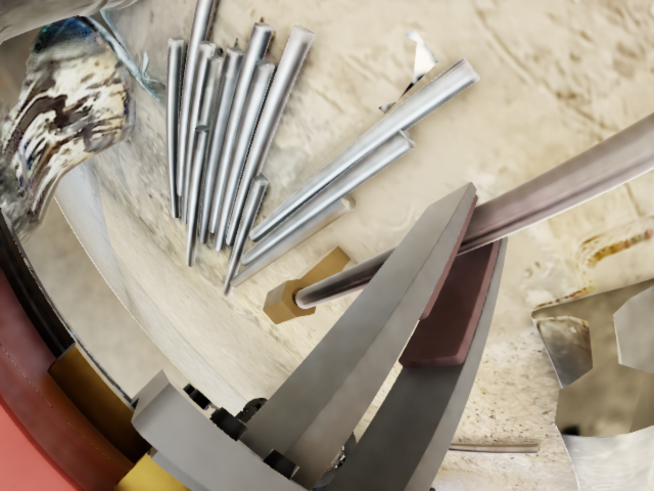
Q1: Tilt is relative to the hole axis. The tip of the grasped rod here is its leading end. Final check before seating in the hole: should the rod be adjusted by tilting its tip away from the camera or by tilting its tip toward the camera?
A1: It should be adjusted by tilting its tip 2° toward the camera.

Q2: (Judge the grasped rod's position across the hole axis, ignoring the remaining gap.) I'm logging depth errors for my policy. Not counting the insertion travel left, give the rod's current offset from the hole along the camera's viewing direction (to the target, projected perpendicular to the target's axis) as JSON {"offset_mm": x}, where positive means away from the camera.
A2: {"offset_mm": -3}

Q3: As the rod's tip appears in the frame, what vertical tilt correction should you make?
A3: Tip tilted down

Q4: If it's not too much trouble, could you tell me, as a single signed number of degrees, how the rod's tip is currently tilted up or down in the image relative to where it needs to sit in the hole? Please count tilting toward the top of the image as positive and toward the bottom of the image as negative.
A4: +2°

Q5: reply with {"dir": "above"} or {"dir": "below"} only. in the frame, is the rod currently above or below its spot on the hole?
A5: {"dir": "below"}

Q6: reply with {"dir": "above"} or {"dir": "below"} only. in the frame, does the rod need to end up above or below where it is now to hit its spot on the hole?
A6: {"dir": "above"}

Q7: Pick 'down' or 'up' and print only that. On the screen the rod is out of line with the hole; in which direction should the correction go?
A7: up
